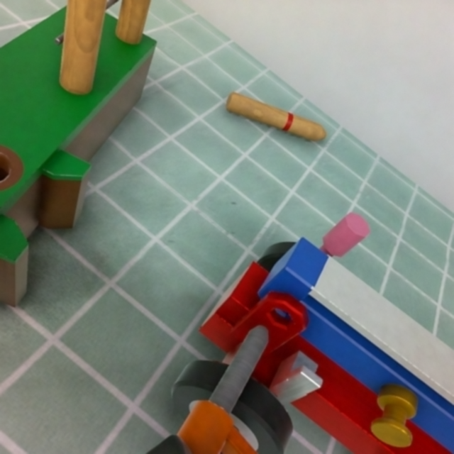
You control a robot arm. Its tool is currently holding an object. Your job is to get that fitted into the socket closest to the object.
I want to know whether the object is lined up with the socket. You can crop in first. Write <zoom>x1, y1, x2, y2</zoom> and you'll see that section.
<zoom>200, 280, 320, 400</zoom>
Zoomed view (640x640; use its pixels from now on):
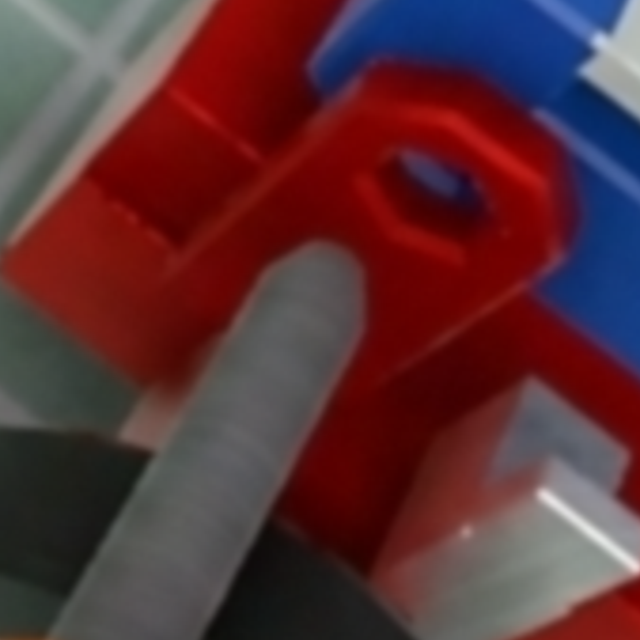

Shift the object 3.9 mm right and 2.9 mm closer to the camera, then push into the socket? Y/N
Yes. It's already straight, so go ahead.

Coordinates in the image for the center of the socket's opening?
[428, 206]

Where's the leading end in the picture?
[335, 262]

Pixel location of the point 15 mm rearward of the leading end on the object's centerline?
[244, 424]

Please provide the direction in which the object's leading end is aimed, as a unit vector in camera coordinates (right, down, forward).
[0.47, -0.55, 0.69]

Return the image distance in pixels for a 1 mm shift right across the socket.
14.1

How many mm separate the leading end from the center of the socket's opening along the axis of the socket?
6.2 mm

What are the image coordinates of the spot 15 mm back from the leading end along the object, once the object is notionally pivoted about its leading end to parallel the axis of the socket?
[245, 426]

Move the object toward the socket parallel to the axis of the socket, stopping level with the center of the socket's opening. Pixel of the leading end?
[369, 200]
